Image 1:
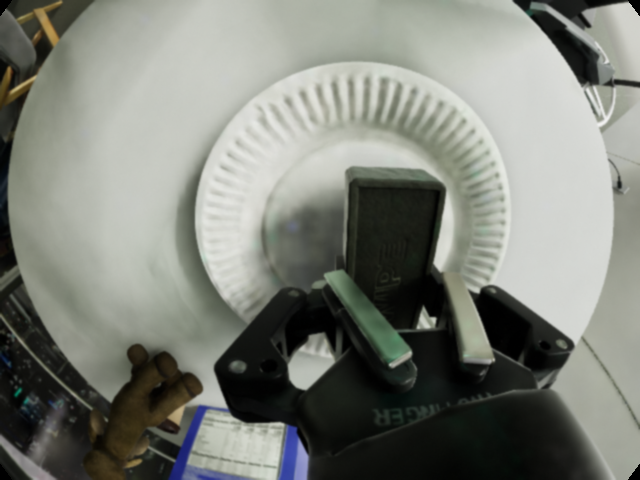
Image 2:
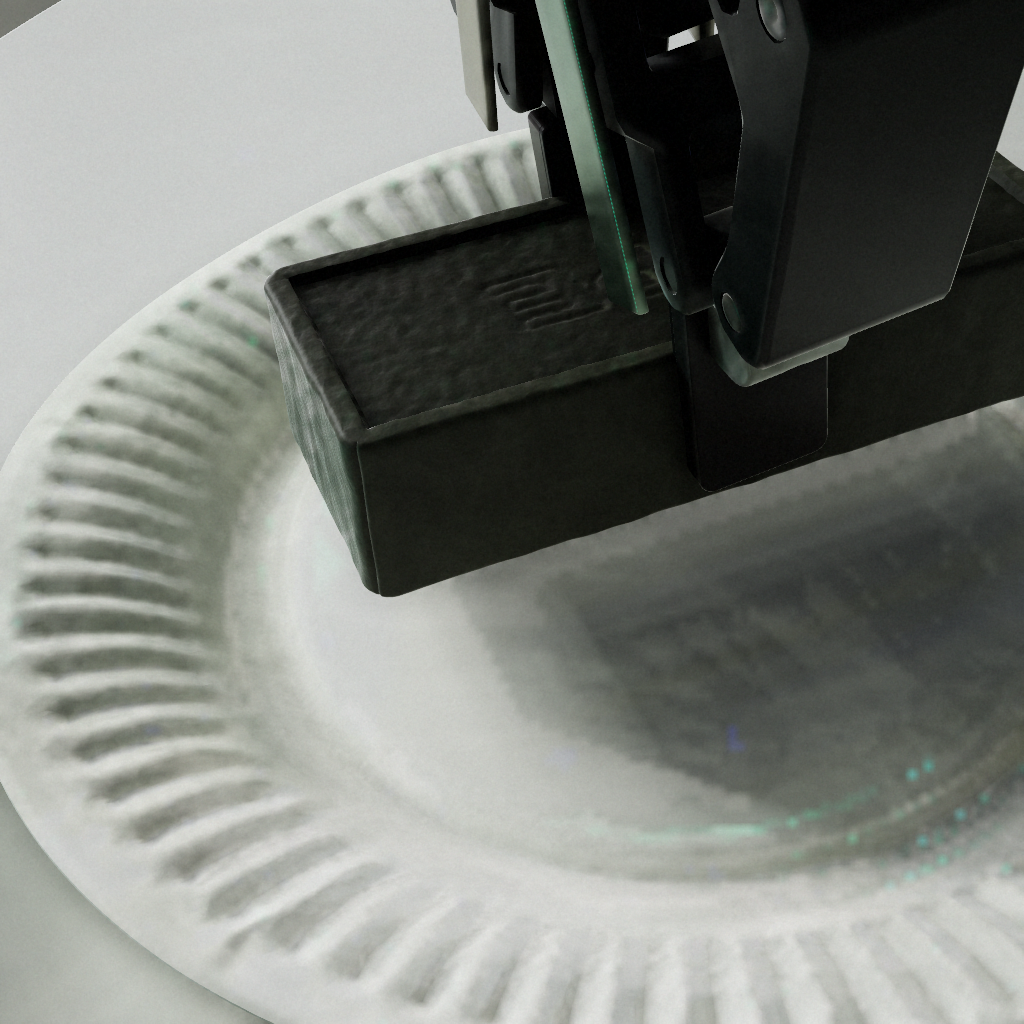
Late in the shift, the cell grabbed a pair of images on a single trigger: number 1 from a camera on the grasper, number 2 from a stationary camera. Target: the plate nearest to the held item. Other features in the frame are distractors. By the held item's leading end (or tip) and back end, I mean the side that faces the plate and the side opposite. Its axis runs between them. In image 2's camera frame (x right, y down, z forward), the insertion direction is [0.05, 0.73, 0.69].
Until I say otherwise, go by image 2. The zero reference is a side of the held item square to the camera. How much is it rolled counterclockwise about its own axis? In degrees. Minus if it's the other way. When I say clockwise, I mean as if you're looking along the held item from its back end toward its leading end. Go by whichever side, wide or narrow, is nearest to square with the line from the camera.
28
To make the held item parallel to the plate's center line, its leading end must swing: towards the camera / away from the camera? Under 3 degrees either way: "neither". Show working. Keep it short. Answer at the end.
Leading end at (673, 403)
10 mm back along its center line: (674, 356)
If it were straight, that would be at (674, 357)
The difference has a component of 0.0 px away from the camera
At about 3.66 px/mm, that's 0.0 / 3.66 = 0.0 mm
Its back end leans asin(0.0 / 10) = 0° that way
Answer: neither
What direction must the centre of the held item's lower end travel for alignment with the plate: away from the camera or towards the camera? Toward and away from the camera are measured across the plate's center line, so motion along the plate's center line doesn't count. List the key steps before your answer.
Image 2: leading end at (673, 403), plate at (649, 467)
Image 1: leading end at (379, 261), plate at (368, 246)
Let g be the gap along the axis, d the offset away from image 2's camera, and s the offset to the right in image 2
s ≈ 3.9 mm
In image 2 it looks 11.1 mm out along the axis: 0.75 g + 0.67 d - 0.01 s = 11.1
In image 1 it looks 4.3 mm across the axis (right is positive): 0.72 d - 0.7 s = 4.3
Solving: g = 6.1 mm, d = 9.8 mm
Answer: towards
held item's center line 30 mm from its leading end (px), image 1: (387, 289)
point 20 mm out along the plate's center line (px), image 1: (372, 262)
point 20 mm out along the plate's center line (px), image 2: (650, 374)
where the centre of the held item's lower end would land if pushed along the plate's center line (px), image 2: (672, 430)
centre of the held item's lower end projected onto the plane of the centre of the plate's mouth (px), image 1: (378, 257)
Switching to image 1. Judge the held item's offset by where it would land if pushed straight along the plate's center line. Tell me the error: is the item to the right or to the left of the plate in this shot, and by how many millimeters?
To the right, 4.1 millimeters
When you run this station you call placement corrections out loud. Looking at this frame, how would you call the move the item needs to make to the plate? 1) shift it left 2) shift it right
1
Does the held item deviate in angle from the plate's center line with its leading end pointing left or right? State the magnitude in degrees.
0 degrees
